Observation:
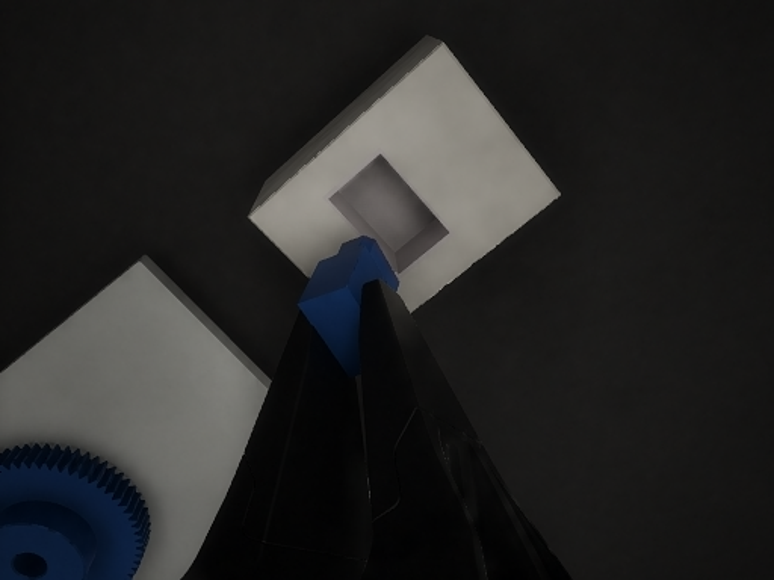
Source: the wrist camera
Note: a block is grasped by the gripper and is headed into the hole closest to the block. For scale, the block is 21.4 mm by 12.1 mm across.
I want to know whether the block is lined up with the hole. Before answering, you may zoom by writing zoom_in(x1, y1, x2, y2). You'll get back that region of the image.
zoom_in(280, 150, 580, 450)
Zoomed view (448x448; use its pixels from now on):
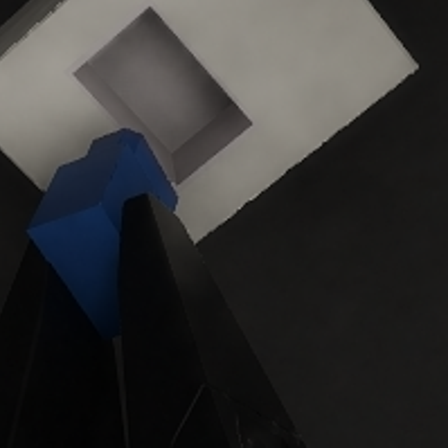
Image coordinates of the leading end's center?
[139, 173]
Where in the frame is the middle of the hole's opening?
[164, 99]
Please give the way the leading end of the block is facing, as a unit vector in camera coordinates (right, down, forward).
[0.18, -0.56, 0.81]
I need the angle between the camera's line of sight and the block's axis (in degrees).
35°
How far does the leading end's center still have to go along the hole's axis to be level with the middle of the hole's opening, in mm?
4.1 mm
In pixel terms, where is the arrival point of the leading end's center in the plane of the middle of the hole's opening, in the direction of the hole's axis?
[138, 164]
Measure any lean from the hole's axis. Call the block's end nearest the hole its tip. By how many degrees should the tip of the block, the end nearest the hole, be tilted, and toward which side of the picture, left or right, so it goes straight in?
14° to the left
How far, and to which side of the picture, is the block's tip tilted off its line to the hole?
14° to the right
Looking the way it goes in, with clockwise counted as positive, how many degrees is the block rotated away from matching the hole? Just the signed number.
+14
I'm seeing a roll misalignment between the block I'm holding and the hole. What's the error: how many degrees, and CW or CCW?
14° CW
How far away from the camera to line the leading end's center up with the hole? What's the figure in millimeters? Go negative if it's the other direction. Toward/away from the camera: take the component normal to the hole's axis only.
-10.7
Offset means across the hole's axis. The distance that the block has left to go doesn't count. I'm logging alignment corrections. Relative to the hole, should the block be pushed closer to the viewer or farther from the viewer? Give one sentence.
It should be pushed closer to the viewer.
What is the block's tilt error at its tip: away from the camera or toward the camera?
The tip is off by 10° toward the camera.
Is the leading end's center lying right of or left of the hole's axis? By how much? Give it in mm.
Left, 5.2 mm
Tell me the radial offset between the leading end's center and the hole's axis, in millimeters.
11.9 mm
